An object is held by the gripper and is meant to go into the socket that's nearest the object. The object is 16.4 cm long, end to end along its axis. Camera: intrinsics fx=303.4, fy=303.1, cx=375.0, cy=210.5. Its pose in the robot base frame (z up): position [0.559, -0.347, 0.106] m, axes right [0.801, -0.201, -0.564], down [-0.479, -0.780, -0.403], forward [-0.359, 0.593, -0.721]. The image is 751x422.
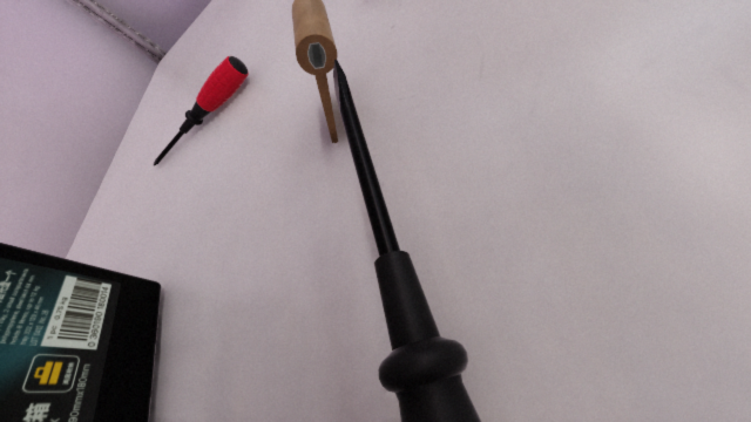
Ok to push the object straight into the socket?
No. Swing the object's rear end 6° to the near side, pivoting on its leading end. Move the object 5.4 mm left and 8.7 mm to the far side. Then push it straight in.

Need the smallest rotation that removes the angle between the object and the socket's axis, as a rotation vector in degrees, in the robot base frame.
[-6, 0, 2]

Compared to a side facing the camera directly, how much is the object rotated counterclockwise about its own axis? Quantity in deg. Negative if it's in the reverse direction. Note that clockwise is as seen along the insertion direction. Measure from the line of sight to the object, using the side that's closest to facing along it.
-22

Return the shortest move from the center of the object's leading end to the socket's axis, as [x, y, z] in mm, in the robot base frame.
[-9.1, 0.0, -4.7]

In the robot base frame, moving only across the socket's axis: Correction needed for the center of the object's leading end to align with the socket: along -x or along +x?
-x

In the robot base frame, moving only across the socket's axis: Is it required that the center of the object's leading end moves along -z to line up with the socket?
Yes

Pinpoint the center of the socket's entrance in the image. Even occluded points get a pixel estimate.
(317, 56)

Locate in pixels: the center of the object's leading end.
(335, 66)

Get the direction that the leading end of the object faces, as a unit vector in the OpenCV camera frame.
[-0.24, -0.83, 0.50]

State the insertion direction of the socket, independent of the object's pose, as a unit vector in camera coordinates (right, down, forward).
[-0.20, -0.78, 0.59]

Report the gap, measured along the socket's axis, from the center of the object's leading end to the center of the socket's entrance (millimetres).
27.3 mm

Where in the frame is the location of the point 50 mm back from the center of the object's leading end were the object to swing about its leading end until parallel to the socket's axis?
(362, 179)

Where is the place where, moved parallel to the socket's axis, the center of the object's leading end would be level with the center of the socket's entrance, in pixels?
(326, 30)

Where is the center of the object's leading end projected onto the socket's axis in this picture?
(324, 94)

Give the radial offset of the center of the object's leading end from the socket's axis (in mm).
10.2 mm
